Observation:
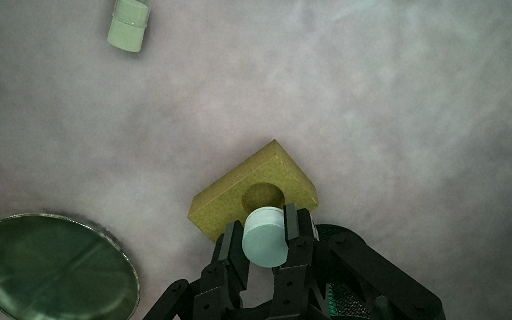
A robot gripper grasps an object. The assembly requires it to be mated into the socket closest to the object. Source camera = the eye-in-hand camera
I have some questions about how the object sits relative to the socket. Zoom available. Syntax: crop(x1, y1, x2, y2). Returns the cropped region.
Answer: crop(210, 150, 350, 290)
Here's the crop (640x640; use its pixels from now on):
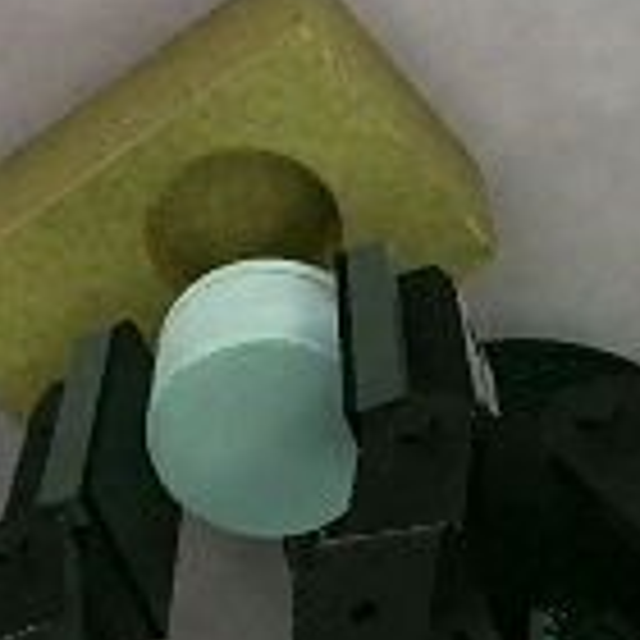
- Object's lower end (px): (270, 359)
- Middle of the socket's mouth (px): (242, 234)
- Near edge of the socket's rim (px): (242, 147)
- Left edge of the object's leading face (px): (158, 356)
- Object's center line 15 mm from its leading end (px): (265, 421)
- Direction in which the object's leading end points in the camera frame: [0.07, -0.33, 0.94]
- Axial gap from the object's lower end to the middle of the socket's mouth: 35.3 mm
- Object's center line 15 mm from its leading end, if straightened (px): (271, 434)
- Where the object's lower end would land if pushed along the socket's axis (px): (268, 216)
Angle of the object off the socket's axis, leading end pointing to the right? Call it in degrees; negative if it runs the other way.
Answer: 3
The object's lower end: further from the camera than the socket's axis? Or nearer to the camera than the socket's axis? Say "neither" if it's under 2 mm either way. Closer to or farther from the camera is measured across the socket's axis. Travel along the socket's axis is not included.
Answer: Nearer
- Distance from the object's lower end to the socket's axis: 5.1 mm
